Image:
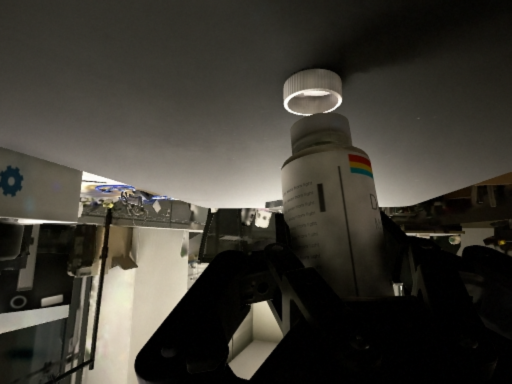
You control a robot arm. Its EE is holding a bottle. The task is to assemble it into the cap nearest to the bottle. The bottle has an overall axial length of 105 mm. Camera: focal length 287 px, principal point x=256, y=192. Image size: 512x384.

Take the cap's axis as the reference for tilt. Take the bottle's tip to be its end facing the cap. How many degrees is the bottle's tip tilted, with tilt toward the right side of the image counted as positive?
-5°
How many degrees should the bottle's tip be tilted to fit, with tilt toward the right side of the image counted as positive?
5°
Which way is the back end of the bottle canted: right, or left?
It's canted right.
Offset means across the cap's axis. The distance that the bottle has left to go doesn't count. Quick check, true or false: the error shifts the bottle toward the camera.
True
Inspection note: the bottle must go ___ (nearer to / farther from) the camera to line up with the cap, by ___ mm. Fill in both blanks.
Farther from, 21.4 mm
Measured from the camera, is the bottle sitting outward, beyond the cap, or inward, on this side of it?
Inward
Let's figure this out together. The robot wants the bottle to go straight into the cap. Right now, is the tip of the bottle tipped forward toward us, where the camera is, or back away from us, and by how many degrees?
Back away from us, 8 degrees.
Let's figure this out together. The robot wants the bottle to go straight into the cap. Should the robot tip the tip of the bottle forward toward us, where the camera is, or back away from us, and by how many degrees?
Forward toward us, 8 degrees.
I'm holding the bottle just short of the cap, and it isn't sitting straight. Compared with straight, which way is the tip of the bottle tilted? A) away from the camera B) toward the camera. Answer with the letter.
A
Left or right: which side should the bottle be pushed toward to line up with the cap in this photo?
left
